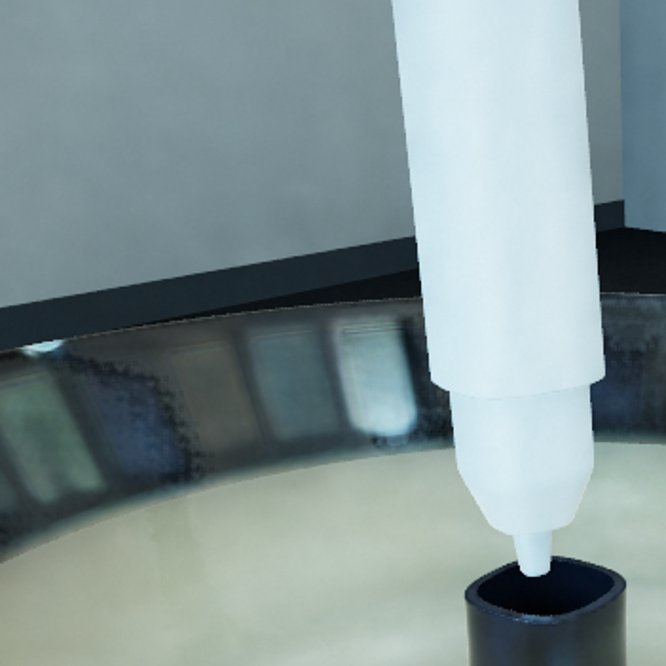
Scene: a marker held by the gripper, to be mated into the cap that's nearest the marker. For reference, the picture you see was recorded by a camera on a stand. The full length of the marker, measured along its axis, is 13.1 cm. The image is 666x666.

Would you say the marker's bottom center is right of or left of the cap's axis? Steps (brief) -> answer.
Bottom at (535, 575), cap at (546, 587)
Gap along the axis ≈ 2.4 mm
Pushed straight in, it lands at (536, 592)
Its miss has a component of 10.1 px left
Scale that way ≈ 8.28 px/mm
Offset = 10.1 / 8.28 = 1.2 mm
So: left
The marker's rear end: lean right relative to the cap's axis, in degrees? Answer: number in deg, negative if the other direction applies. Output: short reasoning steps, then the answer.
Bottom at (535, 575)
50 mm back along its center line: (500, 157)
If it were straight, that would be at (516, 158)
The difference has a component of 17.0 px left
At about 9.38 px/mm, that's 17.0 / 9.38 = 1.8 mm
Its rear end leans asin(1.8 / 50) = 2° that way, so its bottom points right
So: -2
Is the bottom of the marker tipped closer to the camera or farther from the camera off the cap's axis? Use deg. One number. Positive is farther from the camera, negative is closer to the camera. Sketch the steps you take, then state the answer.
If it were straight, the marker would be seen about 66° from end-on
It's seen about 68° from end-on
Its rear end leans 68 - 66 = 2° farther from the camera, so its bottom points closer to the camera
So: -2
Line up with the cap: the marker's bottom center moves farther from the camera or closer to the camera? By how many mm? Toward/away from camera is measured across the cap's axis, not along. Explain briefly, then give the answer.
Bottom at (535, 575), cap at (546, 587)
Gap along the axis ≈ 2.4 mm
Pushed straight in, it lands at (536, 592)
Its miss has a component of 5.2 px closer to the camera
Scale that way ≈ 3.35 px/mm
Offset = 5.2 / 3.35 = 1.6 mm
So: farther, 1.6 mm
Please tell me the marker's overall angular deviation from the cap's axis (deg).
3°
